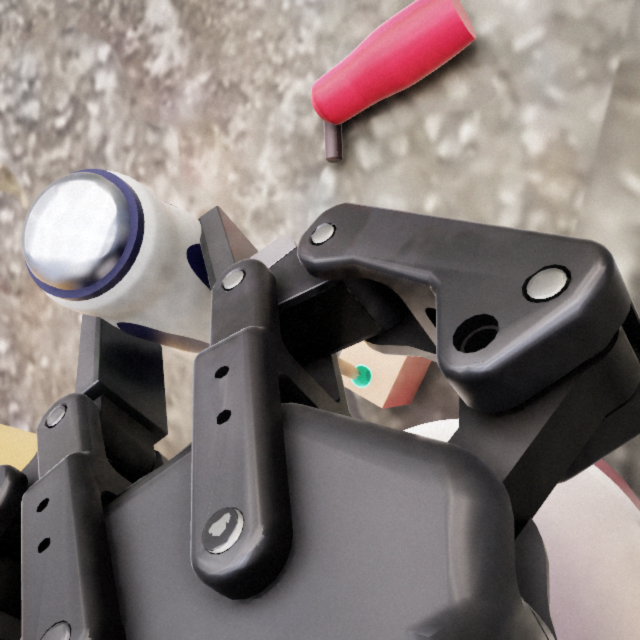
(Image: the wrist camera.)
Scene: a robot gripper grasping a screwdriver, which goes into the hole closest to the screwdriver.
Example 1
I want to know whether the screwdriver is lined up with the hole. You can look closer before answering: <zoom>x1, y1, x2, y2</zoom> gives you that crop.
<zoom>300, 340, 400, 440</zoom>
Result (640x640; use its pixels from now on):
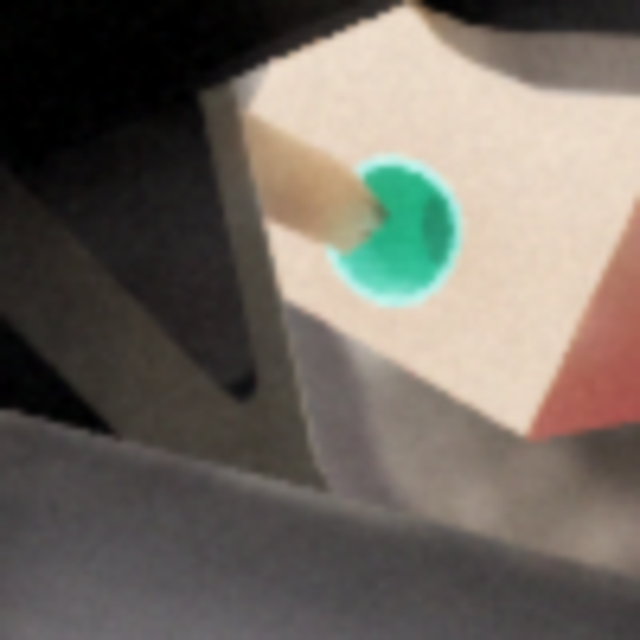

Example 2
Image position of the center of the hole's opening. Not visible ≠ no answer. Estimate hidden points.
(393, 231)

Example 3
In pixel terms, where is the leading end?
(372, 225)

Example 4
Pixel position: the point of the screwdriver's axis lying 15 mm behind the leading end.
(316, 196)

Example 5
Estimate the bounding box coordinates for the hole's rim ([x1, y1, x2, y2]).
[333, 165, 454, 297]

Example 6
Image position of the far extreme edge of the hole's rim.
(332, 235)

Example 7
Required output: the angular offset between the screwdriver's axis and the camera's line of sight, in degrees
18

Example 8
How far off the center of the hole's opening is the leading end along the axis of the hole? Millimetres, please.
1.8 mm

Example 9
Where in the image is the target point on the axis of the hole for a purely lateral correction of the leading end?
(383, 231)

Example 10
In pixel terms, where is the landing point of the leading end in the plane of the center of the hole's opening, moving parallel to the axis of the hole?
(382, 224)

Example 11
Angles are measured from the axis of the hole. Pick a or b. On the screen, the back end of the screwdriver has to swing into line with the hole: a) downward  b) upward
a

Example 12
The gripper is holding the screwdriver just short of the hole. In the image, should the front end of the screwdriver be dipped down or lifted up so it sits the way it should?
up

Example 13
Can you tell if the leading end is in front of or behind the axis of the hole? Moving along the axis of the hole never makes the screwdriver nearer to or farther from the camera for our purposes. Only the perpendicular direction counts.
behind

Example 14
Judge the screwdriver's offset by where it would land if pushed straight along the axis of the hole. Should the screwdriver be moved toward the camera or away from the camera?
toward the camera

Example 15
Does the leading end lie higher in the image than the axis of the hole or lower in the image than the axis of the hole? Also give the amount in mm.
0.6 mm higher

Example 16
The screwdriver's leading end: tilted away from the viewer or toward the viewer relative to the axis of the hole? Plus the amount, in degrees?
8 degrees away

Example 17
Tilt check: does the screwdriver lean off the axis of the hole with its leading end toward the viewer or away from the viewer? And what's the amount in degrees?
8 degrees away
